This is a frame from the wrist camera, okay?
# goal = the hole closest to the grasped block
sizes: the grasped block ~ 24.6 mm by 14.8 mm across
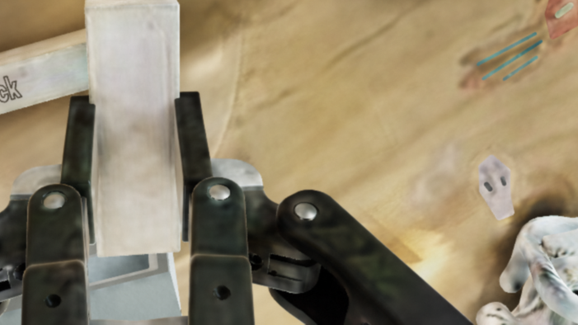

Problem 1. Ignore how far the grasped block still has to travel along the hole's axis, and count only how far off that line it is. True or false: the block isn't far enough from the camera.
True

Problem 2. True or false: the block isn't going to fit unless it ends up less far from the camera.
False

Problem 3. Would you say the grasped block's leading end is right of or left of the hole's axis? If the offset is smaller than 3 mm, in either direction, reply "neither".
right

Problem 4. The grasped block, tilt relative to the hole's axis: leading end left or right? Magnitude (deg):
12° left

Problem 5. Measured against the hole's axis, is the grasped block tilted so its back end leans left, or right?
right

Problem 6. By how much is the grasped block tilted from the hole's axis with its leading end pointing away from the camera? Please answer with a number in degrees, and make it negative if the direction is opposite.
6

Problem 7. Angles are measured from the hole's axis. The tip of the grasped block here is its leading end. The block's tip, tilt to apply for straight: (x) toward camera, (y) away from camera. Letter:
x

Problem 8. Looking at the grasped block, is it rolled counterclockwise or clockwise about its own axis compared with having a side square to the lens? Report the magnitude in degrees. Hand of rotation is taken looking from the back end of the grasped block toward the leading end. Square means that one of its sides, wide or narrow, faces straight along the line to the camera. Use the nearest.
3° counterclockwise

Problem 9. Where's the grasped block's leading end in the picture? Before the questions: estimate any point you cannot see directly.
[137, 241]

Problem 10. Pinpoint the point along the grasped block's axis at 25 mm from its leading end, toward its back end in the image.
[135, 167]

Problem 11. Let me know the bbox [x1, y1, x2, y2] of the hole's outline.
[70, 243, 149, 287]

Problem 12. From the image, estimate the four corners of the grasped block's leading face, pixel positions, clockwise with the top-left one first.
[97, 231], [174, 226], [180, 252], [97, 258]

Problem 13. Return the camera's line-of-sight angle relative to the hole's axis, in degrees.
61

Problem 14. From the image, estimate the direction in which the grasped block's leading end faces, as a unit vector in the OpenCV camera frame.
[0.01, 0.94, 0.34]

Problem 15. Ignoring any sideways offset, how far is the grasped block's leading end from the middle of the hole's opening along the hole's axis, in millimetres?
13.2 mm

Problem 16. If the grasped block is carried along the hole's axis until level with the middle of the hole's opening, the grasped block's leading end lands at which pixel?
[147, 278]

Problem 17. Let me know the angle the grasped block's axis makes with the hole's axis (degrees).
13
